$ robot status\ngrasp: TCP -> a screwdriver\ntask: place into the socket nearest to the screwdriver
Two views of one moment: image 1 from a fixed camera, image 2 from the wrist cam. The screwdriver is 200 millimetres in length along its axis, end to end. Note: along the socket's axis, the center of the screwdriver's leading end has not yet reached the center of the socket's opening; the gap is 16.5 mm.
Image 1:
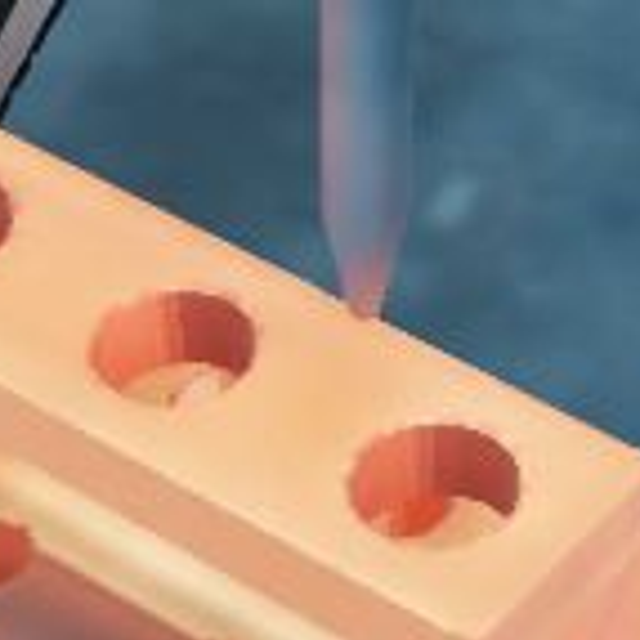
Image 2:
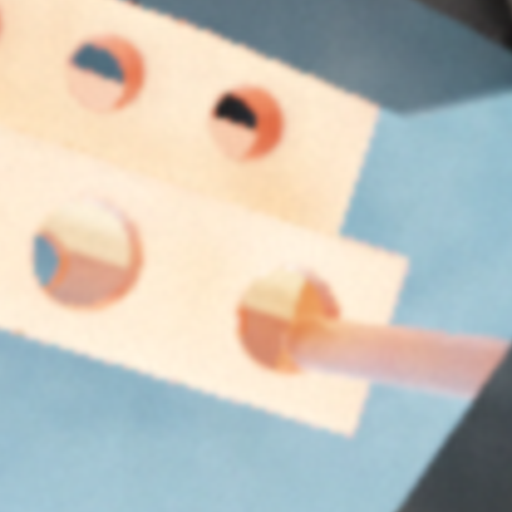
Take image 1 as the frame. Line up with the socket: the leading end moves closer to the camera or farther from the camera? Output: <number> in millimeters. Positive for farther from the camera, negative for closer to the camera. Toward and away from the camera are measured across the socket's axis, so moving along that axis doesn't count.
-0.1
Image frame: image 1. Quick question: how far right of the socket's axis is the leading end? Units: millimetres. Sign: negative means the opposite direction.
-4.4
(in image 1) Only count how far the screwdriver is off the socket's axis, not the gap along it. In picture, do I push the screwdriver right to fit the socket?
Yes
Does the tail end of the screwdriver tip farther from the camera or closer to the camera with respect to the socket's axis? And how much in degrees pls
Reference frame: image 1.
2 degrees closer
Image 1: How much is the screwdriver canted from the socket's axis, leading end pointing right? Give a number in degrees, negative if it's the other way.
-3
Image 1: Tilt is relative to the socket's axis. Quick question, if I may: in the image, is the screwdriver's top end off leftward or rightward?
It is off 3° rightward.
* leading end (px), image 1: (363,311)
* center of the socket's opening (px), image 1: (435,482)
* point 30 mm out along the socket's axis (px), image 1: (423,146)
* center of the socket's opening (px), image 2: (289,320)
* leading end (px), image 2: (289,340)
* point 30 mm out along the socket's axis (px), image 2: (358,330)
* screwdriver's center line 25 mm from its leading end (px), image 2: (364,351)
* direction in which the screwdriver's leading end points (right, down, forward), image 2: [-0.43, 0.04, 0.90]
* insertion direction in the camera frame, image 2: [-0.37, 0.05, 0.93]
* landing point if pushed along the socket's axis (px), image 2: (254,333)
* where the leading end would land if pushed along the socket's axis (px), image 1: (374,484)
